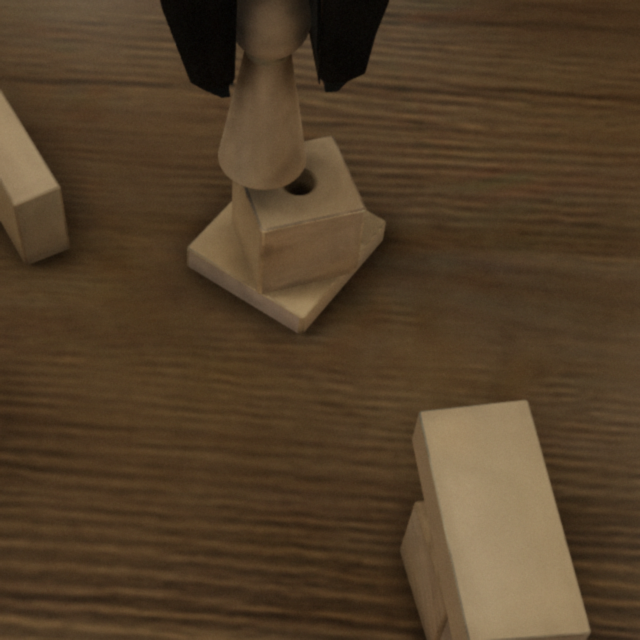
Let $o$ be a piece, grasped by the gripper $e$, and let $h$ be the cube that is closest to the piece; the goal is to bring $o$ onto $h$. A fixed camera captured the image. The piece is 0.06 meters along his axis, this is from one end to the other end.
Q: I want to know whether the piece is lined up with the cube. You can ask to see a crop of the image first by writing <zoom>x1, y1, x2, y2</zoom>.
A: <zoom>50, 0, 390, 340</zoom>
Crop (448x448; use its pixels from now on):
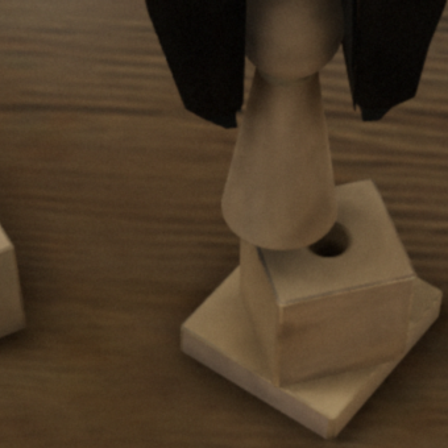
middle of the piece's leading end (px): (279, 208)
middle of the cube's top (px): (327, 239)
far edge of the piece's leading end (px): (282, 166)
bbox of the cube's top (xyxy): [238, 176, 418, 306]
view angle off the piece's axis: 43°
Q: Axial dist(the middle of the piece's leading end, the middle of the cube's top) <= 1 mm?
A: no
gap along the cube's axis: 8.4 mm
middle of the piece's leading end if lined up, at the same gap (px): (329, 213)
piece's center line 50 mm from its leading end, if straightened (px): (286, 26)
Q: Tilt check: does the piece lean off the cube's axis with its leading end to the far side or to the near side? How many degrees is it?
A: near side, 1°
